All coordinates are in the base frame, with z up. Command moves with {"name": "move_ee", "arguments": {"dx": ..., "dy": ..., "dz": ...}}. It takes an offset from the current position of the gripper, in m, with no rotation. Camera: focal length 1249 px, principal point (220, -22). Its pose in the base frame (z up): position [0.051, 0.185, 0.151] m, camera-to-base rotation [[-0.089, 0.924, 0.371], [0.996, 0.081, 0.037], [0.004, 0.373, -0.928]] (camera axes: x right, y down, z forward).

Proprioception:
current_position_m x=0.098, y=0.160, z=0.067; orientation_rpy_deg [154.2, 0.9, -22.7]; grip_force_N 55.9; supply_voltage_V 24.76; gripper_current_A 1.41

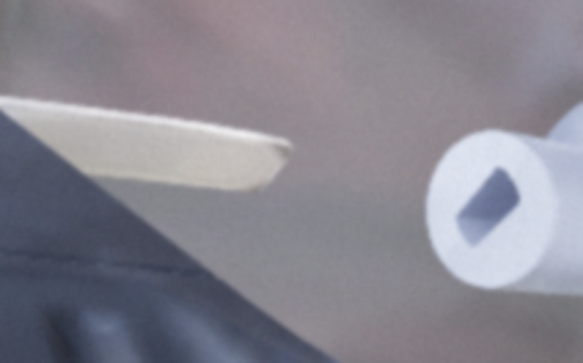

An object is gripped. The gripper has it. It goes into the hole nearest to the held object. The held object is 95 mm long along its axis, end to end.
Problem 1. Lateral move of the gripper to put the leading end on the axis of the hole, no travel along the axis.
{"name": "move_ee", "arguments": {"dx": -0.001, "dy": 0.004, "dz": 0.006}}
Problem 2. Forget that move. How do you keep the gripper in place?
{"name": "move_ee", "arguments": {"dx": 0.000, "dy": 0.000, "dz": 0.000}}
